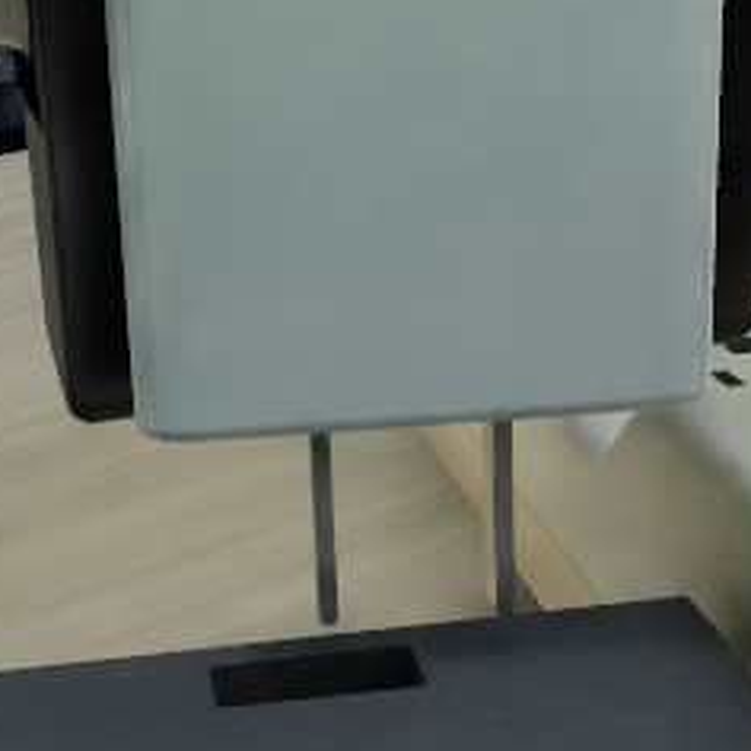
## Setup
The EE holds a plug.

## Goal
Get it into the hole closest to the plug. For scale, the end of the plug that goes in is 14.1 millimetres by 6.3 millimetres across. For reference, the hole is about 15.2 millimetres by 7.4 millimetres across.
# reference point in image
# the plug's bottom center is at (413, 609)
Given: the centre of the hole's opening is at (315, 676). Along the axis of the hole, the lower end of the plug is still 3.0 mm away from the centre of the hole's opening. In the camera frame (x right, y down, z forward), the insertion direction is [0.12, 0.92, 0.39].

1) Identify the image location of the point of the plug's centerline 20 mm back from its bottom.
(402, 339)

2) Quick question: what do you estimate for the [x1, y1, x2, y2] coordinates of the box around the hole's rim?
[208, 644, 428, 708]

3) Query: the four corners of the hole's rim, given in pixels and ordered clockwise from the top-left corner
(208, 666), (410, 644), (428, 685), (216, 708)

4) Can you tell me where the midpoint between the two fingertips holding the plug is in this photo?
(385, 362)

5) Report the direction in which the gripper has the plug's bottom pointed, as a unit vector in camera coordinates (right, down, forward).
[0.10, 0.95, 0.30]

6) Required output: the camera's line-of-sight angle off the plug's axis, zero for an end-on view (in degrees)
72

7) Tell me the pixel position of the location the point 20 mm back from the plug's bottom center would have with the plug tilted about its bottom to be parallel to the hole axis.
(401, 345)

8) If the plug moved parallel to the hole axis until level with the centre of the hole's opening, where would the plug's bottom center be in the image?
(415, 646)

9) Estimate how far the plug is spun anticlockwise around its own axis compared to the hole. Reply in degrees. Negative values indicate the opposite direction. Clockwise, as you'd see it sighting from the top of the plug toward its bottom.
-6

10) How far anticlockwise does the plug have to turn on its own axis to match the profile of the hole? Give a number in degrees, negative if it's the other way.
6

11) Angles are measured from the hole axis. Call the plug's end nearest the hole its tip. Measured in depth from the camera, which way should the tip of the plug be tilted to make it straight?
Away from the camera

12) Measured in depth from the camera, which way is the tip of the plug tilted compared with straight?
Toward the camera

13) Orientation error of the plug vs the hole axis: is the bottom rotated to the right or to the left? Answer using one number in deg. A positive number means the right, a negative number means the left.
0

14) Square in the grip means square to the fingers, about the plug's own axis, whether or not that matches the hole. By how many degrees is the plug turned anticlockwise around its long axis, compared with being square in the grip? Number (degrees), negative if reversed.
-12

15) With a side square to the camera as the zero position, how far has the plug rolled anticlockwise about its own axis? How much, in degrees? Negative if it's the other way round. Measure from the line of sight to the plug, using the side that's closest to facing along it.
4

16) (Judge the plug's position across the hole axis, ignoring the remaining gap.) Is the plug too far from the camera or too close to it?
Too far from the camera, by 4.2 mm.

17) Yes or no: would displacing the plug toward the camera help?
Yes
